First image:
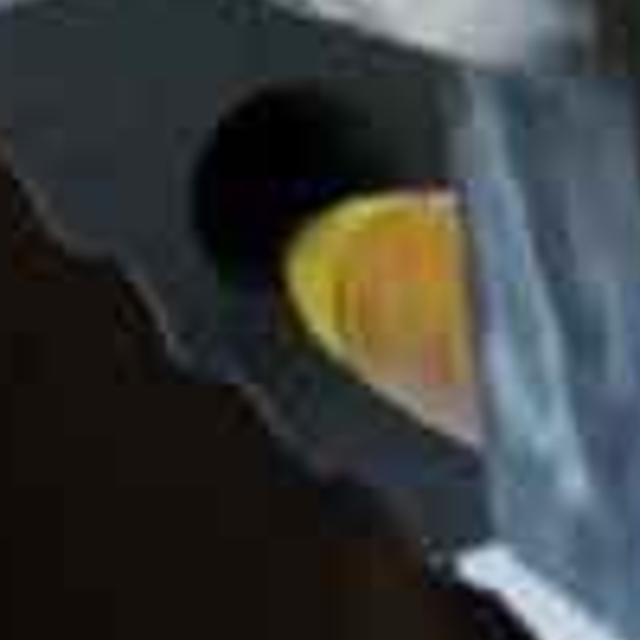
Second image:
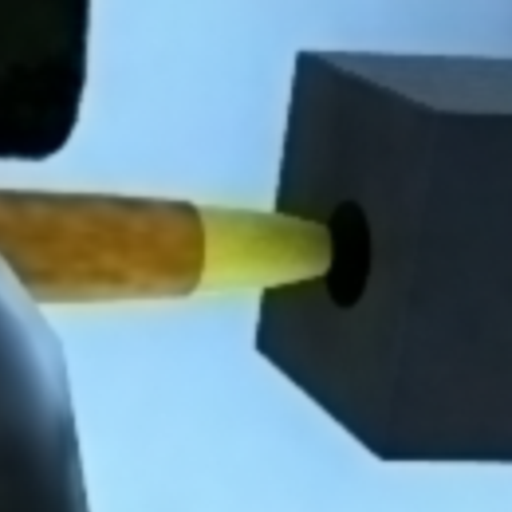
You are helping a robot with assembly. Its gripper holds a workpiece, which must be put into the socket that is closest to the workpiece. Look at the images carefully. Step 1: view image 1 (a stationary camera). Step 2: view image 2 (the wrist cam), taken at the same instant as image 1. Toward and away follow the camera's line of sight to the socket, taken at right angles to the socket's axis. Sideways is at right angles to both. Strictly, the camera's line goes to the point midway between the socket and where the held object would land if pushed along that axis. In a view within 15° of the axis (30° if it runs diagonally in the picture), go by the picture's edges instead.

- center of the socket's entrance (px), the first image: [301, 196]
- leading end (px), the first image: [333, 265]
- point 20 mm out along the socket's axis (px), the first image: [428, 248]
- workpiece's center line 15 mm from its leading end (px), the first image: [433, 298]
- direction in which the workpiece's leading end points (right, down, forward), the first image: [-0.30, -0.05, 0.95]
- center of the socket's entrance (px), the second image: [346, 254]
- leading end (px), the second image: [325, 249]
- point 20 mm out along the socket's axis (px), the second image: [153, 248]
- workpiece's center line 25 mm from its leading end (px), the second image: [89, 248]
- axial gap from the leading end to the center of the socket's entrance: 0.6 mm
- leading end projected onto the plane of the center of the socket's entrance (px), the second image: [331, 249]
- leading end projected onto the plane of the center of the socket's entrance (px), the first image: [329, 263]
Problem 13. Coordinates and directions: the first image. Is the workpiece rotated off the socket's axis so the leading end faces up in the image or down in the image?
down
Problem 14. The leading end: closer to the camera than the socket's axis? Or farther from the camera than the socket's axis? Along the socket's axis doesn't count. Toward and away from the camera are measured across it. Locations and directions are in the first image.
farther
